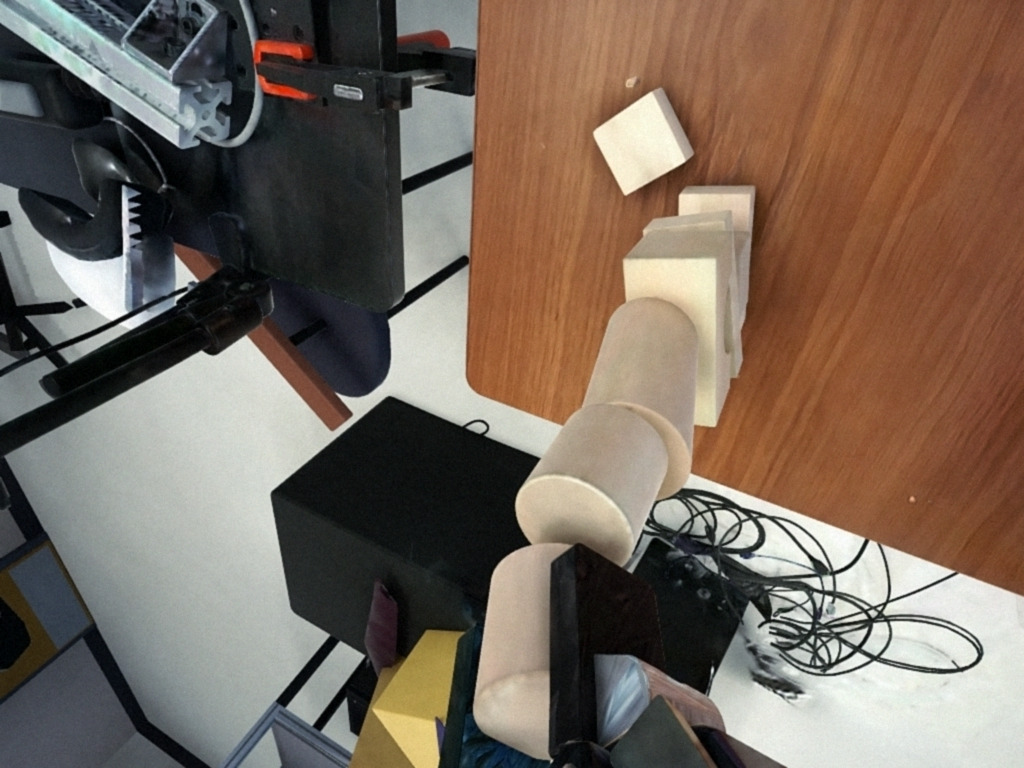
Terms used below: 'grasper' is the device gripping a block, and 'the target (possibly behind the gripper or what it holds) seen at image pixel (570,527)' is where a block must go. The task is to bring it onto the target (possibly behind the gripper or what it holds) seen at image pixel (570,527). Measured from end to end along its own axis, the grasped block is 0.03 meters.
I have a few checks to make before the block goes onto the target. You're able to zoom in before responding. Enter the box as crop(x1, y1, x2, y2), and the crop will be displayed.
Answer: crop(440, 450, 680, 690)
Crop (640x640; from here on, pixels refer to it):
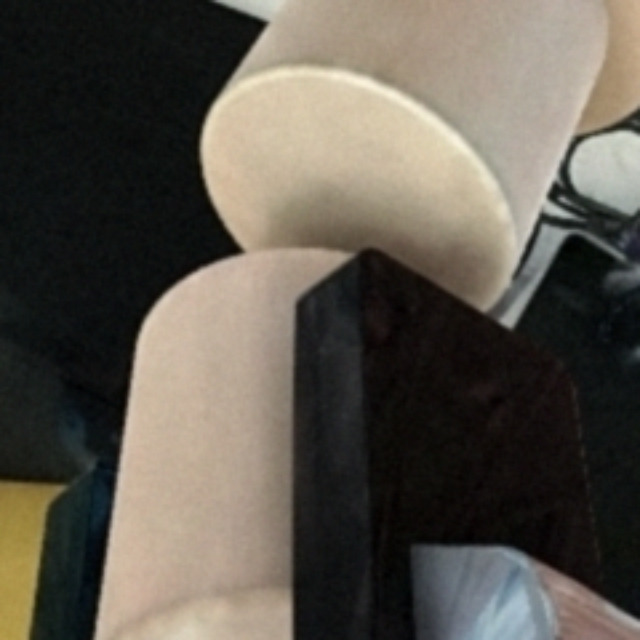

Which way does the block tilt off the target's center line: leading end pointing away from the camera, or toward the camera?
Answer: Away

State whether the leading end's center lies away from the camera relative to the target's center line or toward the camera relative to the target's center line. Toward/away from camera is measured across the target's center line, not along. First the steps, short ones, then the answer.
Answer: Leading end at x=306, y=365, target at x=347, y=207
Gap along the axis ≈ 8.0 mm
Pushed straight on, it lands at x=342, y=297
Its miss has a component of 79.6 px away from the camera
Scale that way ≈ 7.47 px/mm
Offset = 79.6 / 7.47 = 10.7 mm
Final answer: Away

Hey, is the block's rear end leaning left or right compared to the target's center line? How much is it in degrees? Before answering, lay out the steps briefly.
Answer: Leading end at x=306, y=365
10 mm back along its center line: x=303, y=469
If it were straight, that would be at x=256, y=459
The difference has a component of 45.6 px right
At about 13.07 px/mm, that's 45.6 / 13.07 = 3.5 mm
Its rear end leans asin(3.5 / 10) = 20° that way, so its leading end points left
Final answer: Right, 20°
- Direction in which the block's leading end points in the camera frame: [0.09, -0.53, 0.84]
